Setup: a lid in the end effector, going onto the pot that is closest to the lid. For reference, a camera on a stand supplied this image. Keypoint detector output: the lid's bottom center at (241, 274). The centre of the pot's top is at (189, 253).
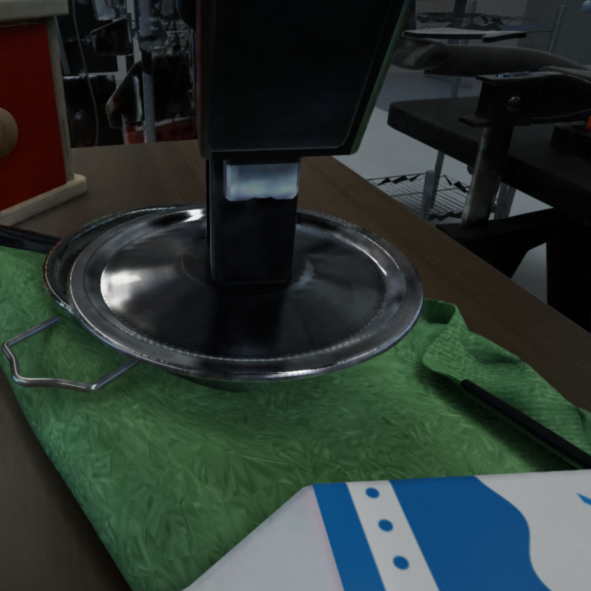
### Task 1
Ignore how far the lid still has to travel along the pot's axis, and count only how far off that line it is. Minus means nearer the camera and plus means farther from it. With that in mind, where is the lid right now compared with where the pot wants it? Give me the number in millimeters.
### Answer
-27.3 mm
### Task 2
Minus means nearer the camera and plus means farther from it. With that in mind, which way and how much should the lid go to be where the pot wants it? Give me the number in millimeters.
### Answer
+27.3 mm
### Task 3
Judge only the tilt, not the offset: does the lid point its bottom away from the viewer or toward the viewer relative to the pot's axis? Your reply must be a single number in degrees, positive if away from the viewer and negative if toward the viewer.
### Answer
0.6
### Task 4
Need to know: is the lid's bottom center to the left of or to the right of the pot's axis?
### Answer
Right
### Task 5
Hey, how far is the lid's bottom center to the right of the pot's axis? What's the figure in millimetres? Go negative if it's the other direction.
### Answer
16.3
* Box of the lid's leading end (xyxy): [68, 208, 421, 386]
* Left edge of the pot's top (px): (45, 253)
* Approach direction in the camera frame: [0.02, 0.88, 0.48]
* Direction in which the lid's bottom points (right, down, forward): [0.01, 0.87, 0.49]
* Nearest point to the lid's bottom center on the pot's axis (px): (189, 235)
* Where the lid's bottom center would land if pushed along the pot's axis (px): (240, 293)
